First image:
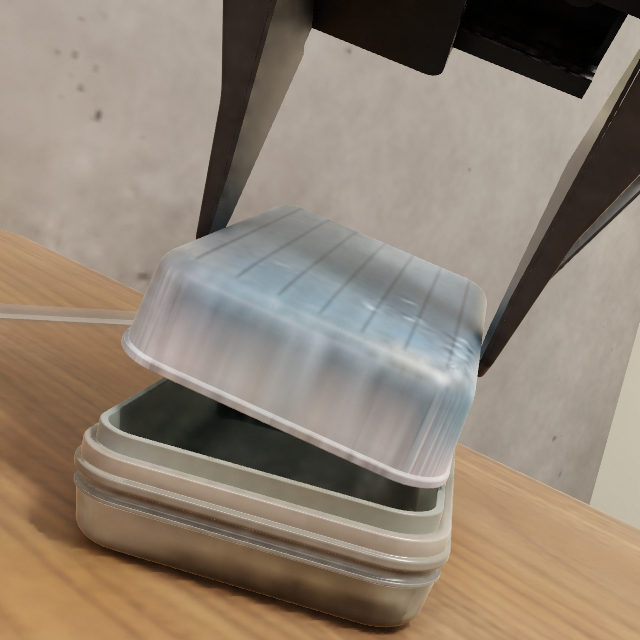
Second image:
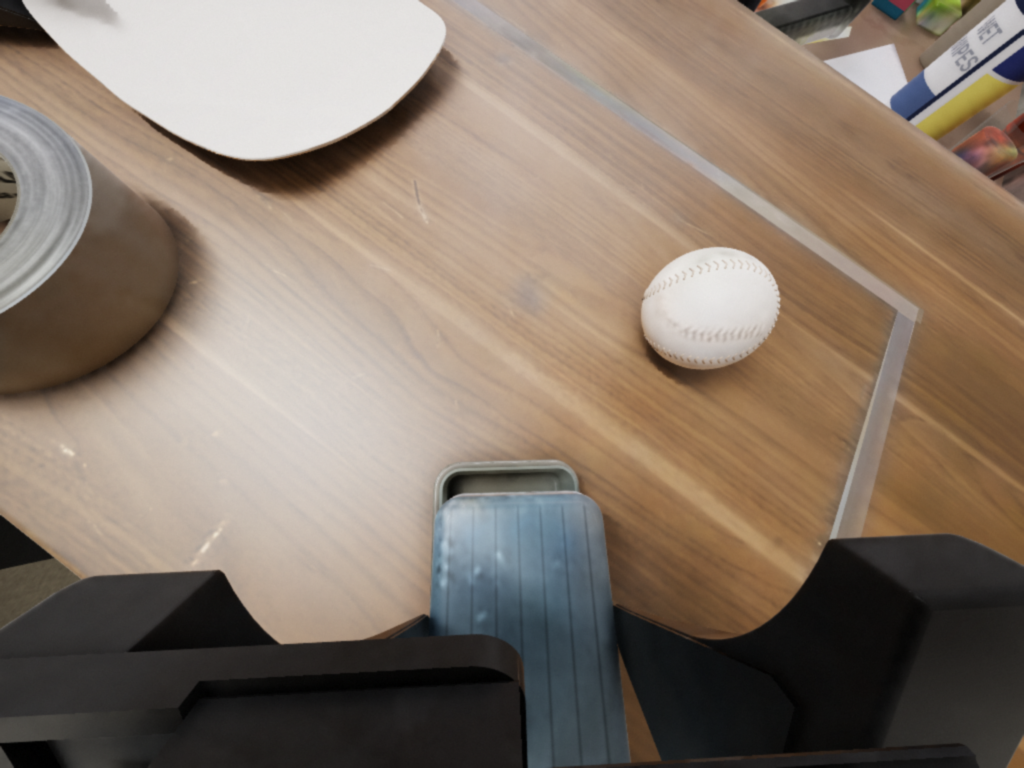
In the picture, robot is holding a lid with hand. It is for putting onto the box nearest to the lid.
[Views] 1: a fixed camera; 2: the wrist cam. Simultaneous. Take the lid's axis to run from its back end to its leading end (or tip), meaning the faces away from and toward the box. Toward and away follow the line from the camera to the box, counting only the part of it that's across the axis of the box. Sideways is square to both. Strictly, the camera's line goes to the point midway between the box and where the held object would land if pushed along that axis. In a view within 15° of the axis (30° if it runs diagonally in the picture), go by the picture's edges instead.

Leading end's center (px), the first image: (323, 353)
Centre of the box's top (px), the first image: (307, 408)
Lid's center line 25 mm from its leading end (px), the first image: (358, 269)
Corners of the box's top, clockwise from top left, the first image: (81, 423), (226, 339), (453, 399), (444, 525)
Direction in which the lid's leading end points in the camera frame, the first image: [-0.36, 0.89, 0.28]
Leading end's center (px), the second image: (521, 633)
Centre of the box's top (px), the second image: (513, 587)
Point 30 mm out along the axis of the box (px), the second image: (526, 612)
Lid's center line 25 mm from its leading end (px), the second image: (523, 657)
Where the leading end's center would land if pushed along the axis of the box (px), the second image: (516, 621)
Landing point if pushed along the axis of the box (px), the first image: (313, 395)
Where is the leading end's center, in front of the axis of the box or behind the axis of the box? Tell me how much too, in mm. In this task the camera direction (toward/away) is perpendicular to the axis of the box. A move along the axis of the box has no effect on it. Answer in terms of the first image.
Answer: Behind, 14.6 mm
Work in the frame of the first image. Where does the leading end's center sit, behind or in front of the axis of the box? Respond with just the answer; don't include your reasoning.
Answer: Behind
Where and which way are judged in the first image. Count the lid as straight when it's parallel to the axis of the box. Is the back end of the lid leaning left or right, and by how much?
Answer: Right, 8°
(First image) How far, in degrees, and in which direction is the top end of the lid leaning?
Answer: 8° to the right
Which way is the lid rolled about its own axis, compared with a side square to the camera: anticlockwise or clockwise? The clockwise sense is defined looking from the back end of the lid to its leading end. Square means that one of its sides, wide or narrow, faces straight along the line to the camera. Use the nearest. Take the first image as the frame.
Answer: Clockwise
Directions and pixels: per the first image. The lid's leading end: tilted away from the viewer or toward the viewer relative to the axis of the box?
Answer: Away
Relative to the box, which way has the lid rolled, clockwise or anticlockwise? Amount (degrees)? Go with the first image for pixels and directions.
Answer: Clockwise, 1°
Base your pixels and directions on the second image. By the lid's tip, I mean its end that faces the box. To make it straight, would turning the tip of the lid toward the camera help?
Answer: Yes
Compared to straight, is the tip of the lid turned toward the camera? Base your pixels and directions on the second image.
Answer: No
